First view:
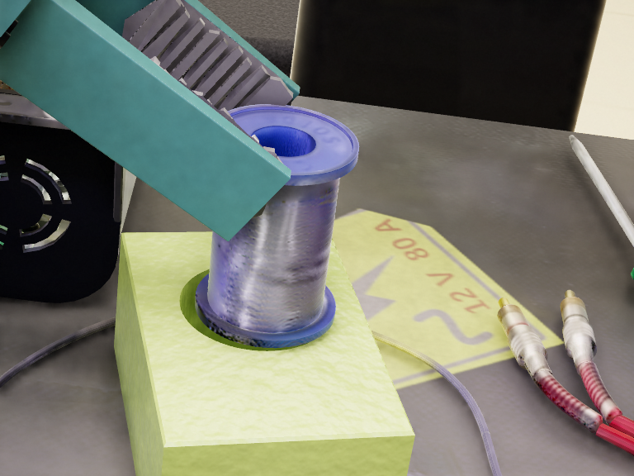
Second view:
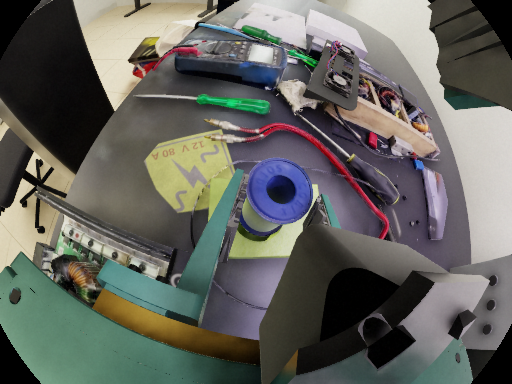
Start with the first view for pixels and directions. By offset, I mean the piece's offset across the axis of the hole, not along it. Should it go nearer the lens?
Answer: No
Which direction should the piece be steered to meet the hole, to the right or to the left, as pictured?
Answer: It should be steered to the left.
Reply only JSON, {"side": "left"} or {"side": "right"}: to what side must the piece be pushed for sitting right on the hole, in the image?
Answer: {"side": "left"}
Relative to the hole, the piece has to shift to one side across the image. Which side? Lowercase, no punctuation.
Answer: left
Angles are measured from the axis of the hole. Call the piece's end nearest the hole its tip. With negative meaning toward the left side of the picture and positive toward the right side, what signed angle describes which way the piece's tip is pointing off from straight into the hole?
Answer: +2°
